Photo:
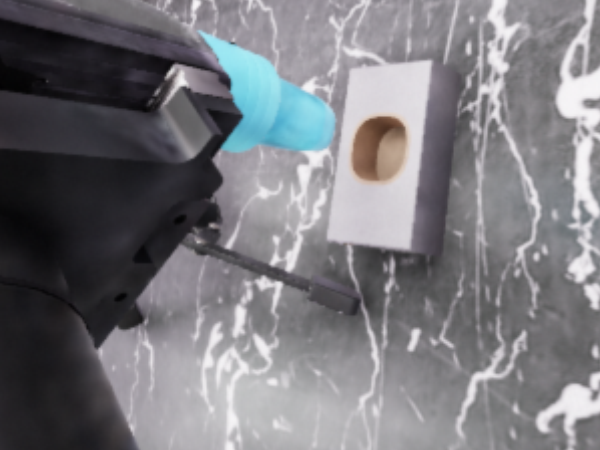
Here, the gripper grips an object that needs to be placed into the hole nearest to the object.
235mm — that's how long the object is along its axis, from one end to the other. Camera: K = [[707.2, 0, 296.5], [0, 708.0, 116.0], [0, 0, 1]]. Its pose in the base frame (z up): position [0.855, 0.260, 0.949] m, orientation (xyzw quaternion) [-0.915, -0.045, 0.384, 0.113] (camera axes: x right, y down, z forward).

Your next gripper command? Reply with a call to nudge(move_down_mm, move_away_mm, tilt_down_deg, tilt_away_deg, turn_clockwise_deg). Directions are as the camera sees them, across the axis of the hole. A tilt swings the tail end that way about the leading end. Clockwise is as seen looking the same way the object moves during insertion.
nudge(-0.2, 0.2, 0, 1, 0)

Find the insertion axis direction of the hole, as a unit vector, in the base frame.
[0.00, 0.00, -1.00]

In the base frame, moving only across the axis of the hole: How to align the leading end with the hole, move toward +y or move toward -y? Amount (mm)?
+y, 0.2 mm

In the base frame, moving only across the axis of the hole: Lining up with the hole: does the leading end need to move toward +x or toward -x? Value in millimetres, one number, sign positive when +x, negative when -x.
-0.1

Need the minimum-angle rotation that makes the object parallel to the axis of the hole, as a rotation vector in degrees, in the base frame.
[0, -1, 0]
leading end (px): [321, 129]
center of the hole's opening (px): [378, 148]
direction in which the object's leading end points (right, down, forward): [0.69, 0.24, 0.69]
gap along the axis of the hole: 33.3 mm
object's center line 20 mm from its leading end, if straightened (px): [281, 115]
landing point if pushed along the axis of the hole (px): [378, 149]
